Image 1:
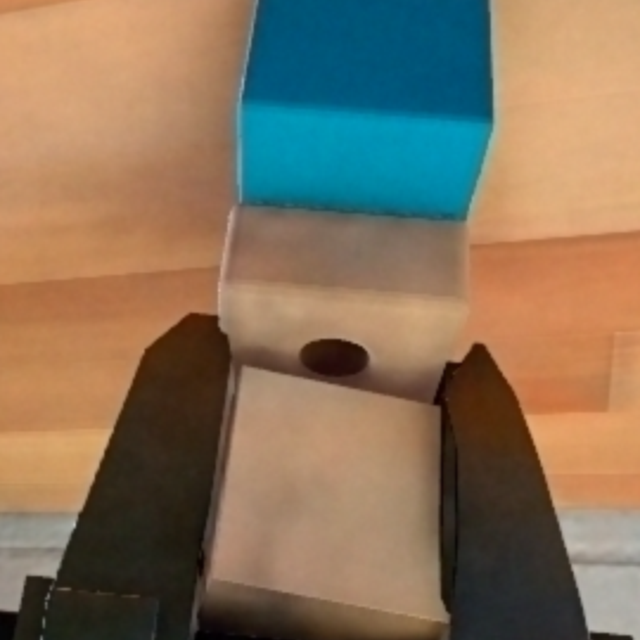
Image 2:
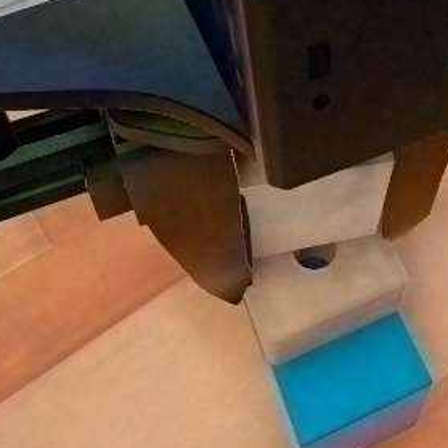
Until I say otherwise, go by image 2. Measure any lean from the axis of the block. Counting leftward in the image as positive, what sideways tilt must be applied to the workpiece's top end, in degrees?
2°
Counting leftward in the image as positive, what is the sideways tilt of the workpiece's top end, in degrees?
-2°
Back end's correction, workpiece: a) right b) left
b
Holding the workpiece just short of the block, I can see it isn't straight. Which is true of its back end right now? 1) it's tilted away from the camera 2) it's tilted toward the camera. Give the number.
2
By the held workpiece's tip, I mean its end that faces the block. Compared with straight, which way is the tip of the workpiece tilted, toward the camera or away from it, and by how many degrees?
Away from the camera, 4°
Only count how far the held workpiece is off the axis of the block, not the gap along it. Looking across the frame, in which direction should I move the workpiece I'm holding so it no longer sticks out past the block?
To the right.
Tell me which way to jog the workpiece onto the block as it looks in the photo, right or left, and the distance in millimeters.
Right, 4.8 millimeters
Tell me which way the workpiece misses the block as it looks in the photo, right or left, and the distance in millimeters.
Left, 4.8 millimeters
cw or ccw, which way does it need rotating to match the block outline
ccw
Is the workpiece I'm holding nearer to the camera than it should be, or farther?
It's farther than it should be.
